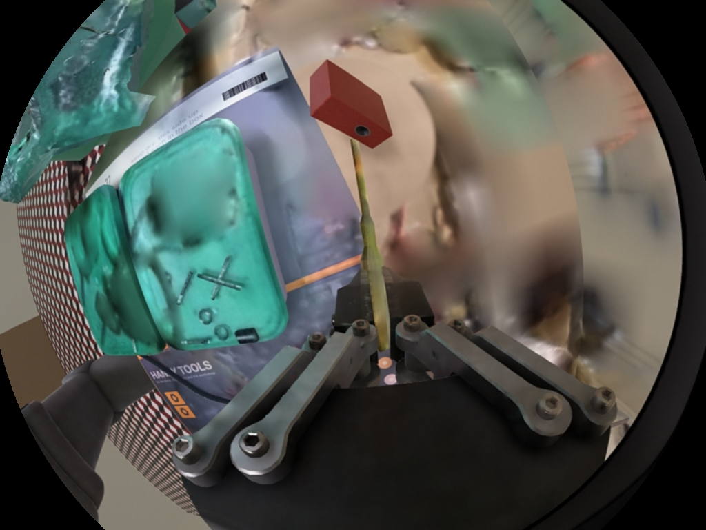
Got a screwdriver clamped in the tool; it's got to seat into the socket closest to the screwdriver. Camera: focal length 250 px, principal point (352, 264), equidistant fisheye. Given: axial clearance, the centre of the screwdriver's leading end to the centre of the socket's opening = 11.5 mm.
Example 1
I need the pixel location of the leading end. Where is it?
(354, 140)
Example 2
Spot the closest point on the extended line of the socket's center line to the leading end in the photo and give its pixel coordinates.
(364, 143)
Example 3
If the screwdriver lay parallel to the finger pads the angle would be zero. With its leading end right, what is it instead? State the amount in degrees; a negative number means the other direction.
-2.2
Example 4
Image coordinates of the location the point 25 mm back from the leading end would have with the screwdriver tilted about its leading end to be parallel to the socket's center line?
(359, 173)
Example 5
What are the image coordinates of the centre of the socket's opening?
(362, 131)
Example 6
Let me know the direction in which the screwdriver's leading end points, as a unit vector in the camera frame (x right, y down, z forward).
[-0.13, -0.99, -0.01]
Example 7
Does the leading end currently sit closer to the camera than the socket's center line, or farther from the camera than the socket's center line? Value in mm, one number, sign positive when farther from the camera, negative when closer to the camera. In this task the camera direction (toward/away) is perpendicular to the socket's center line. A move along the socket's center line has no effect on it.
-5
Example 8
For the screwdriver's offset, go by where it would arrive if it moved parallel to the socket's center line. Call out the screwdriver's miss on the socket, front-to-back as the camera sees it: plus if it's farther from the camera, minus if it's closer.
-5 mm
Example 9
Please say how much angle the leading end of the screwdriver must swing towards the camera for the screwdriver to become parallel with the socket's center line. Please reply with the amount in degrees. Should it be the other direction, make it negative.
-15.4
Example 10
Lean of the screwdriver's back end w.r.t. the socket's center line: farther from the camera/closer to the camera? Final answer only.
farther
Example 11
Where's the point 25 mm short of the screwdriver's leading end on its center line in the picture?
(359, 178)
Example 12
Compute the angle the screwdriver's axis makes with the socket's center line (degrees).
15.4
